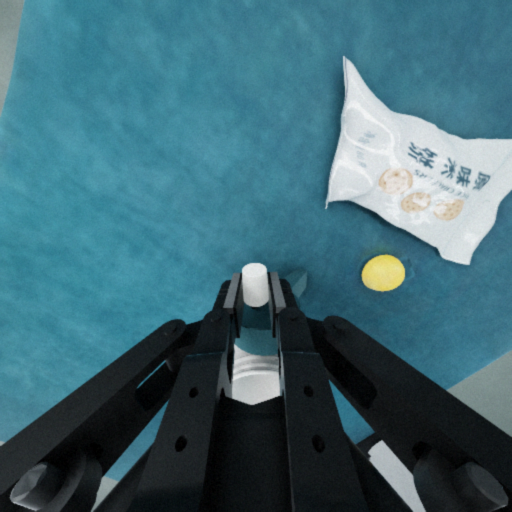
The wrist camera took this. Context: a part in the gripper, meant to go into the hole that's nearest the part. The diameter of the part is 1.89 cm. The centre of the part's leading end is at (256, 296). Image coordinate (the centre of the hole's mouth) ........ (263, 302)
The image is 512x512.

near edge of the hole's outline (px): (263, 311)
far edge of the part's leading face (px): (256, 287)
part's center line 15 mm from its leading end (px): (255, 280)
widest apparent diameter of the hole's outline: 29 px
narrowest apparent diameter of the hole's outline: 17 px
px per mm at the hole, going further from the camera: 0.7
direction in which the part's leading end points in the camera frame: [0.05, 0.86, 0.51]
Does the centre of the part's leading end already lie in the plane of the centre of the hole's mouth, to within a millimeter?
no
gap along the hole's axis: 15.1 mm
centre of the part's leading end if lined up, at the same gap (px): (262, 286)
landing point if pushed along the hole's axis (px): (257, 314)
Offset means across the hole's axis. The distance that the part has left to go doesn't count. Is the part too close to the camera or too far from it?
Too close
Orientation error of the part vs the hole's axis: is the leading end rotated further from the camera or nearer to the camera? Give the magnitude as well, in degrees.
13° further
